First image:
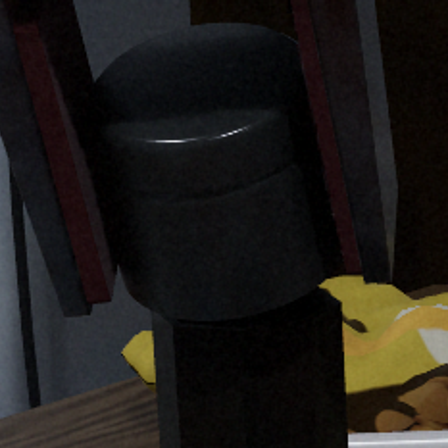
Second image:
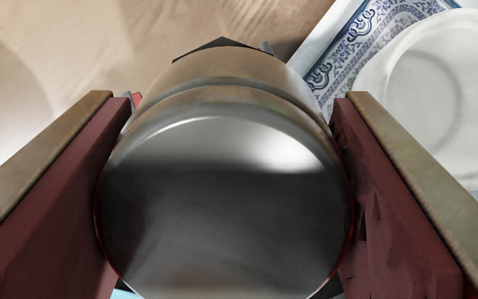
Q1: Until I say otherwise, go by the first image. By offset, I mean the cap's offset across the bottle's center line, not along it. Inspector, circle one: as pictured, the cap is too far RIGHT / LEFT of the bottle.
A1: Left

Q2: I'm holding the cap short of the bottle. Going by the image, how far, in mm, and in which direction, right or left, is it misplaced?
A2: 0.9 mm, left

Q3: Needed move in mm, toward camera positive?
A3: -5.7 mm

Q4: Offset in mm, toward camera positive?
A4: 5.7 mm

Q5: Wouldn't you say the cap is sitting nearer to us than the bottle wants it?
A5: Yes

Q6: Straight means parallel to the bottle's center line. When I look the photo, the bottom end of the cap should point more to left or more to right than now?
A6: left

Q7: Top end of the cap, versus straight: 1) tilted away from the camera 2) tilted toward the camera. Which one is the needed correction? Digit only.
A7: 1

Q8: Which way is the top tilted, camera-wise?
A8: Toward the camera.

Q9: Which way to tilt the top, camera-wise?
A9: Away from the camera.
